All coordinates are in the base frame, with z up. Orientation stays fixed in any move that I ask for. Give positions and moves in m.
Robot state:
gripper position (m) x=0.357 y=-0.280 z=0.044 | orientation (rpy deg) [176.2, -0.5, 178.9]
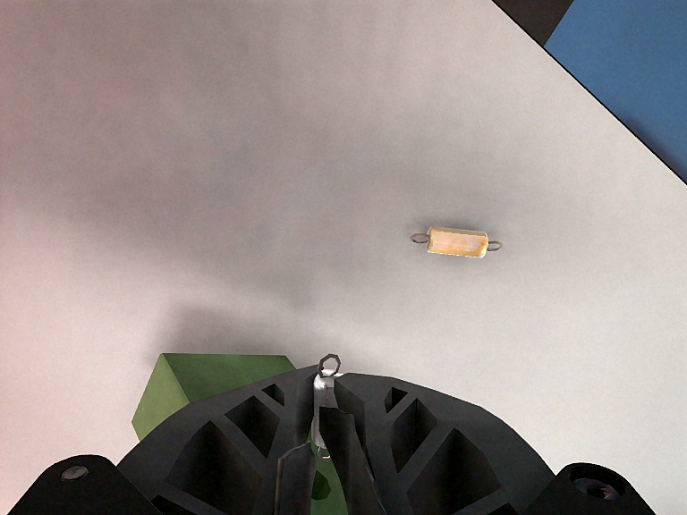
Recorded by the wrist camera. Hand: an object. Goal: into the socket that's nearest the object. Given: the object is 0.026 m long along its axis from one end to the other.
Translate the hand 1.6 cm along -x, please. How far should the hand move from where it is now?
x=-0.016 y=0.000 z=0.000
